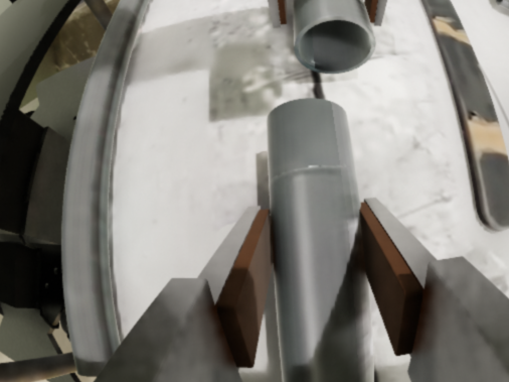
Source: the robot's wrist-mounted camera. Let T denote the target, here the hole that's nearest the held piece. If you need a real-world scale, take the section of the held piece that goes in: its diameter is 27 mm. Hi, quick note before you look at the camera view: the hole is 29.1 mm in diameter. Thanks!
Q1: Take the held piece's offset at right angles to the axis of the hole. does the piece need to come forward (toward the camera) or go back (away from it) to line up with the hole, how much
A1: back, 1.1 mm

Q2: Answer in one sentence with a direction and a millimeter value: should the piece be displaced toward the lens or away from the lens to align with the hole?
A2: It should be displaced 1.1 mm away from the lens.

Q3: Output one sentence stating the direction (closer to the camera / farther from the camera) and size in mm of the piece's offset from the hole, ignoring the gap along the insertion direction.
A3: The piece is 1.1 mm closer to the camera.

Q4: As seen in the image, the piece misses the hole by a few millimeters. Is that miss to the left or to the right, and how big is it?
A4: To the left, 12.6 mm

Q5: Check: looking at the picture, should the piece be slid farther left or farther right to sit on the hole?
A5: Farther right

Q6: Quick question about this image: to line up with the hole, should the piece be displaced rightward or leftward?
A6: It should be displaced rightward.
